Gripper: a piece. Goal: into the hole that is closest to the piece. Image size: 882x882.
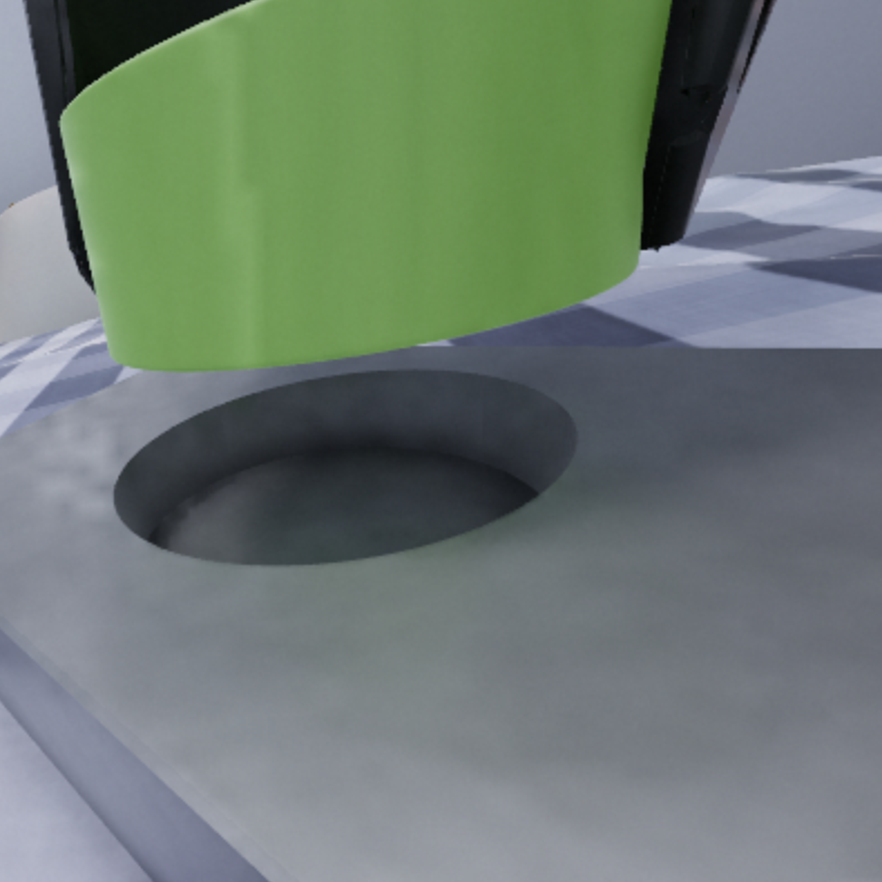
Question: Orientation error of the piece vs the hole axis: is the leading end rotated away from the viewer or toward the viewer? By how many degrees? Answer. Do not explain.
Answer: toward, 3°
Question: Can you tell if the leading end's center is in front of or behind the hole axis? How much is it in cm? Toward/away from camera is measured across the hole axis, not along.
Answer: in front, 0.28 cm
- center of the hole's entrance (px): (314, 445)
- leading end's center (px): (334, 305)
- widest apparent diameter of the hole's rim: 466 px
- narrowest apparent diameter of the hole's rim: 186 px
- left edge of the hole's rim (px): (119, 474)
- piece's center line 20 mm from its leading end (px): (324, 76)
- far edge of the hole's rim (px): (311, 379)
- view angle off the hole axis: 66°
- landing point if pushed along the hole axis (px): (346, 449)
